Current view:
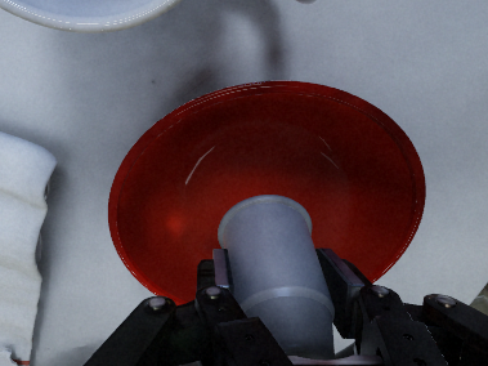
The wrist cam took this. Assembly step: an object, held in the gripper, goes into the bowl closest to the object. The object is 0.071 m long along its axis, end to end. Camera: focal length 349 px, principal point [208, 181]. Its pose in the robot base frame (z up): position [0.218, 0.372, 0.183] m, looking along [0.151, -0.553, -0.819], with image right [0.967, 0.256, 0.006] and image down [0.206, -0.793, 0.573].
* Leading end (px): [263, 229]
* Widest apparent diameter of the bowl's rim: 301 px
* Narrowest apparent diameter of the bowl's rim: 222 px
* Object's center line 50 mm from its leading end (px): [282, 317]
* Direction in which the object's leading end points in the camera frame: [-0.01, -0.57, 0.82]
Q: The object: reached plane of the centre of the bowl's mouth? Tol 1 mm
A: No
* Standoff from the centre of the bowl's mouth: 4.5 mm
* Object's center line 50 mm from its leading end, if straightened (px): [281, 318]
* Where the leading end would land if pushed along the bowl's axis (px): [262, 223]
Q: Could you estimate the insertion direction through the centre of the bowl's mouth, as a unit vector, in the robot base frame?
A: [0.00, 0.00, -1.00]
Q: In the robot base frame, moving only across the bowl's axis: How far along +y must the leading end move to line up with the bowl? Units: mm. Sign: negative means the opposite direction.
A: -5.9
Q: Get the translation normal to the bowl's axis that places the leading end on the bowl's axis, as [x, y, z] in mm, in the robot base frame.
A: [2.9, -5.9, 0.0]
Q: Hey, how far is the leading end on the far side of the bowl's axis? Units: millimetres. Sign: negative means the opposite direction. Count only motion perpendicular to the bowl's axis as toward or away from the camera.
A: -6.5
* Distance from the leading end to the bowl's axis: 6.5 mm
